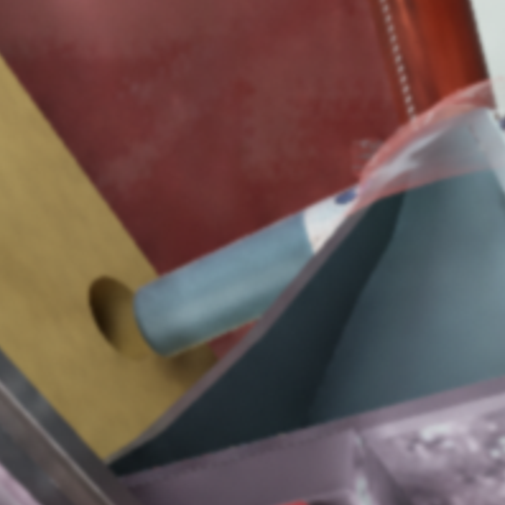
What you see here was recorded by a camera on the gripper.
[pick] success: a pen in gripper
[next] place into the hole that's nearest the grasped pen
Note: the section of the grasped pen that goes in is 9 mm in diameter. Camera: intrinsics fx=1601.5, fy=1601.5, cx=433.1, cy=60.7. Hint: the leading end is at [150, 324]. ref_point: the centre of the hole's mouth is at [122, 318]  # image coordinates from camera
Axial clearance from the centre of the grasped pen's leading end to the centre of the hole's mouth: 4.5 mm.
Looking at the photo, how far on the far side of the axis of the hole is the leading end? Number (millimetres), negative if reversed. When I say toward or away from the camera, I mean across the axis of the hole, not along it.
-3

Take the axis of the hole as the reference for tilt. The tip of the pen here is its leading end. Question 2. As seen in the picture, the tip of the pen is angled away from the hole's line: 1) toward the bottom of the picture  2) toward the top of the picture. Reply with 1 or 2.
2

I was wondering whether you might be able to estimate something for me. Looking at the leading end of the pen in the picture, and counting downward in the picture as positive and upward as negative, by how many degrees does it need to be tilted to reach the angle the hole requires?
+8°

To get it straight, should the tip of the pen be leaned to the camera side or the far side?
Lean it 7° to the far side.

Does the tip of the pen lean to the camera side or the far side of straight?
It leans to the camera side, by 7°.

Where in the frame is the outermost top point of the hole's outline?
[96, 278]

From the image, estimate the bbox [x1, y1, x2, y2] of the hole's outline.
[88, 276, 155, 360]

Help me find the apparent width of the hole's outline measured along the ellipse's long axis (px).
95

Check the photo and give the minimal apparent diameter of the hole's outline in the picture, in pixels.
50

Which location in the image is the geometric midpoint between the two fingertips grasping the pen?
[484, 161]

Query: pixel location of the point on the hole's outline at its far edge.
[143, 305]

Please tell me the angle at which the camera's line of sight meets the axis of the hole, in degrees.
59

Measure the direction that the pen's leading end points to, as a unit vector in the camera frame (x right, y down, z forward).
[-0.89, 0.42, 0.17]

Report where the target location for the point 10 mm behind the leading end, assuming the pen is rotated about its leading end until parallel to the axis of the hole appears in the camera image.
[217, 280]

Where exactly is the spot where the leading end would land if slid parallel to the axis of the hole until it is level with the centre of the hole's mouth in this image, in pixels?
[120, 343]

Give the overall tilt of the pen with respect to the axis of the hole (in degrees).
11
